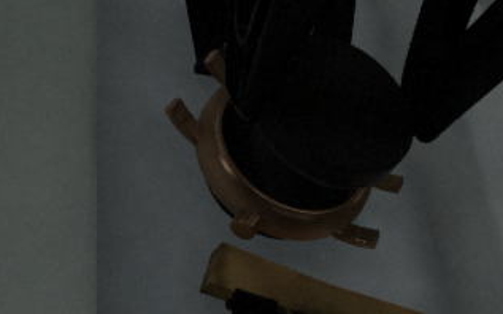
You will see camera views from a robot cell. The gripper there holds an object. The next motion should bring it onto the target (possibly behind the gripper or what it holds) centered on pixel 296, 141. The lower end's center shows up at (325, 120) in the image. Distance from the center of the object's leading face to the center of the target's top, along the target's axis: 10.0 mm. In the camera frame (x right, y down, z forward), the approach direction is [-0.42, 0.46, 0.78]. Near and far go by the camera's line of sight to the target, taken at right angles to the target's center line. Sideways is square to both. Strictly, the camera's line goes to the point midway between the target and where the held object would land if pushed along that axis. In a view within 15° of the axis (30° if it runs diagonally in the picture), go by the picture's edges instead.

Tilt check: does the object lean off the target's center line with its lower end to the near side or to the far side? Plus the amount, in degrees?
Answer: 0.2 degrees to the near side
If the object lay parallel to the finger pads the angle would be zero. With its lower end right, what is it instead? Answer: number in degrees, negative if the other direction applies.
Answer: 0.3
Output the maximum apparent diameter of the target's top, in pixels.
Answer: 181
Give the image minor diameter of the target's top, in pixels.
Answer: 130
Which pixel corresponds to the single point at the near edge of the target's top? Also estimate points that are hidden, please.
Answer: (253, 198)
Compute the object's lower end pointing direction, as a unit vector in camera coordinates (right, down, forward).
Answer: [-0.41, 0.47, 0.78]
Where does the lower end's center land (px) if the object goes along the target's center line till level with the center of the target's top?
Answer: (305, 146)
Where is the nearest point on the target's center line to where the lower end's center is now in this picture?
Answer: (316, 114)
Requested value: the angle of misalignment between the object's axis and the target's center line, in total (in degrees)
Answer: 0.7
